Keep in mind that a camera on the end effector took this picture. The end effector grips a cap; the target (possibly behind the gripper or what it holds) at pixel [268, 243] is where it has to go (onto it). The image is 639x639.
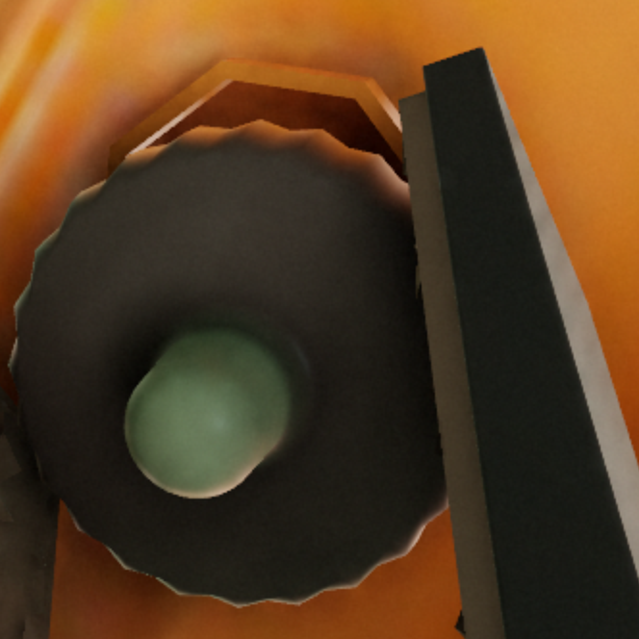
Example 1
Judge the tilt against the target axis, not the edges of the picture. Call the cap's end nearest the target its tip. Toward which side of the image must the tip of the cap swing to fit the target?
Left
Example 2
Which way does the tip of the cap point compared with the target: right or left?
Right
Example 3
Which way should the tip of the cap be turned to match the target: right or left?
Left
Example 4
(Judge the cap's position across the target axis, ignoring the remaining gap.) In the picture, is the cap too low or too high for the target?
It's too low in the picture.
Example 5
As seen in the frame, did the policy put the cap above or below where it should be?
Below
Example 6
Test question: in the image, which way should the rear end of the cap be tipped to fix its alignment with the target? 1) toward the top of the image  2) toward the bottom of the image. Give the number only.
1
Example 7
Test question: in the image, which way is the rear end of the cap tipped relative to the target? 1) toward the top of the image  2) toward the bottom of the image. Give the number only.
2
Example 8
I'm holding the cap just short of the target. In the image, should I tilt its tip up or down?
Down
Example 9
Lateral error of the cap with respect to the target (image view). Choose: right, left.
Right
